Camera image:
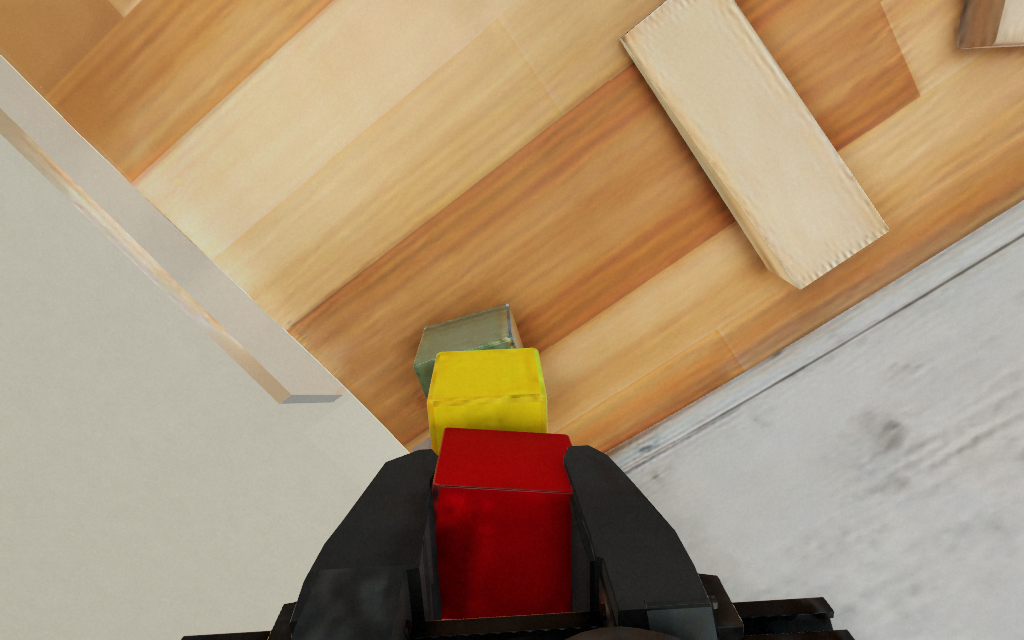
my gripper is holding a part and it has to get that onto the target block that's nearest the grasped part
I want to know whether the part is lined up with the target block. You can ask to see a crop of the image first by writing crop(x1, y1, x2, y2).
crop(330, 280, 690, 640)
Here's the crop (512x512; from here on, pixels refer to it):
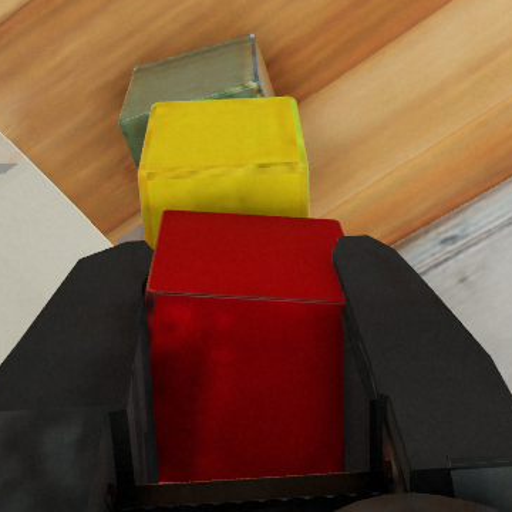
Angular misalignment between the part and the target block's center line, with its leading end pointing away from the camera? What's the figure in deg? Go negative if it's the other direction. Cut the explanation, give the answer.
+11
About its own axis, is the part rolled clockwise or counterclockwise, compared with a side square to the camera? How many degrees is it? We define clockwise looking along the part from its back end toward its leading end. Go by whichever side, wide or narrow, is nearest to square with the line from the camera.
clockwise, 6°
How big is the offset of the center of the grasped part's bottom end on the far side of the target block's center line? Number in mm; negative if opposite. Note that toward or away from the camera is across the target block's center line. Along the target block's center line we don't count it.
+5.4
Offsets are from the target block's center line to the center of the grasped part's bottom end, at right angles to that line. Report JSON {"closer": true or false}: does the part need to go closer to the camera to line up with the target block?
{"closer": true}
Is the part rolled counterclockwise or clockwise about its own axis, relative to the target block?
clockwise
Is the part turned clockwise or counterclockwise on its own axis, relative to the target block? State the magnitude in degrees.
clockwise, 7°
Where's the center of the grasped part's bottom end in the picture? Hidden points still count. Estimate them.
(245, 292)
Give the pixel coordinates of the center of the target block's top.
(227, 242)
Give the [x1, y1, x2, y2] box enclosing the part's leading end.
[153, 208, 340, 371]
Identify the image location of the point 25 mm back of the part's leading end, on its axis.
(247, 377)
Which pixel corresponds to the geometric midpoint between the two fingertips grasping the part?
(246, 311)
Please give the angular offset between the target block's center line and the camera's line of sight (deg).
35°
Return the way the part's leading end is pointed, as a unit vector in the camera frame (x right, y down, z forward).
[-0.03, -0.19, 0.98]
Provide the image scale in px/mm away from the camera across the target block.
4.9
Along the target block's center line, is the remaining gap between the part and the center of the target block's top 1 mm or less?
no
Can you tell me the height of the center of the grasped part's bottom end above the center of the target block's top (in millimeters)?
6.4 mm
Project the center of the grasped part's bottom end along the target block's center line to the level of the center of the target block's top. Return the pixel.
(244, 268)
